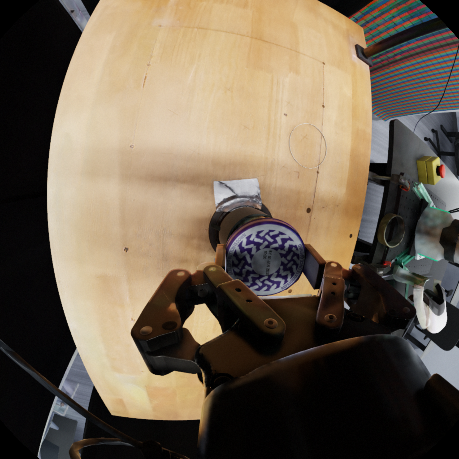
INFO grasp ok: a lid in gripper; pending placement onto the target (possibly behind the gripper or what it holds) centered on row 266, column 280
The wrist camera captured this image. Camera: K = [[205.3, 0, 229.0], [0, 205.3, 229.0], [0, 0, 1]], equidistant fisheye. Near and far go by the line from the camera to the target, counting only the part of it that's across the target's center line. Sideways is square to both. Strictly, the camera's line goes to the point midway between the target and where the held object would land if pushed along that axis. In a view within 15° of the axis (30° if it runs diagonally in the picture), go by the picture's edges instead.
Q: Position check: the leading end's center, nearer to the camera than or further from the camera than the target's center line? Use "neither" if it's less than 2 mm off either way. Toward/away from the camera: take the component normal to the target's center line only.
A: Nearer

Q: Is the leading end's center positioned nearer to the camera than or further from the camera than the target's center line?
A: Nearer

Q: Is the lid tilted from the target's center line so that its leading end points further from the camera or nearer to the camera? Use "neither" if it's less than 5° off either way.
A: Further

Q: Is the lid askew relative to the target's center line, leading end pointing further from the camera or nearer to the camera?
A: Further

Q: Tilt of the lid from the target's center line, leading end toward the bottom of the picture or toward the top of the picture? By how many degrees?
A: 12° up

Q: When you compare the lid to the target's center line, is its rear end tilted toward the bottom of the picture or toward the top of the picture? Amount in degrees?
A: 12° down
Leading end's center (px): x=264, y=257
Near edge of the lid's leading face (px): x=236, y=229
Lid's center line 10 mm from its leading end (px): x=266, y=262
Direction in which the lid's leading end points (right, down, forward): [0.01, -0.31, 0.95]
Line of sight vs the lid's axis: 27°
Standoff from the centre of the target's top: 0.021 m
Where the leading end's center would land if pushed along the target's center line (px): x=256, y=249
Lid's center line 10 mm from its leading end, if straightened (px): x=269, y=262
